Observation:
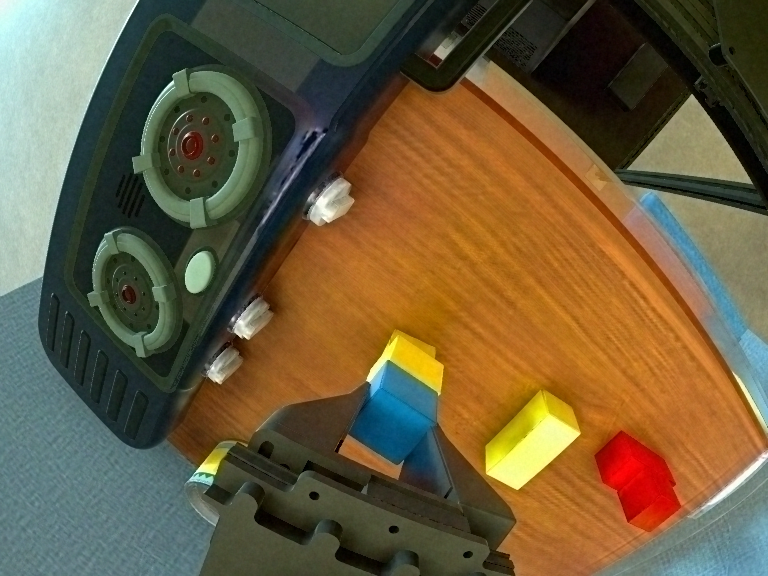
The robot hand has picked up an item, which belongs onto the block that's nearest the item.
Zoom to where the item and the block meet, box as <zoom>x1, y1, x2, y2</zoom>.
<zoom>350, 310, 500, 460</zoom>
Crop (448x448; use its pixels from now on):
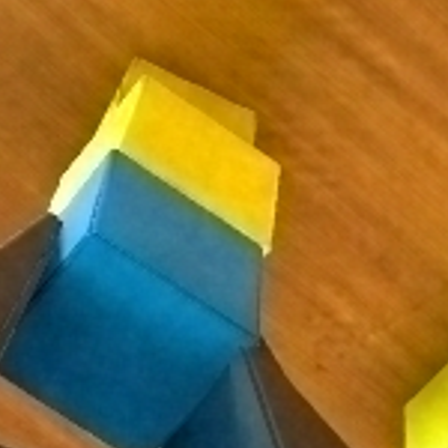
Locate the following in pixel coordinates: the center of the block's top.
(144, 257)
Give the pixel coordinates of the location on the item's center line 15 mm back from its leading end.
(127, 304)
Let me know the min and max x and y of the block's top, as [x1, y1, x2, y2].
[21, 145, 273, 358]
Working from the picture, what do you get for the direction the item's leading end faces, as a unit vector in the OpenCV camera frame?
[0.14, -0.22, 0.97]
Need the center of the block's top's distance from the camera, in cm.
19.4 cm
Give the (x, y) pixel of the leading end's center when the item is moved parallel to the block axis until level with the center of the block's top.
(141, 247)
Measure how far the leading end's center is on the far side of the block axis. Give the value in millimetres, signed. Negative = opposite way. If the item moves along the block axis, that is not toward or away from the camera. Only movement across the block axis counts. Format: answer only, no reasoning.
-1.7
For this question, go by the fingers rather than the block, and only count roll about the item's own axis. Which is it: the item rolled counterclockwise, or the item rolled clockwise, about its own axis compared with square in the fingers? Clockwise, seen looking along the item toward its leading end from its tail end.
clockwise
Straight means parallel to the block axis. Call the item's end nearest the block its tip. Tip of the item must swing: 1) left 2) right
2
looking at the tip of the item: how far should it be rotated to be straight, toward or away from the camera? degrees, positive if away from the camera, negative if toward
-6°
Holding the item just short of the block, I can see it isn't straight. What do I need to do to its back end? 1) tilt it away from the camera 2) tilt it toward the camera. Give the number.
1
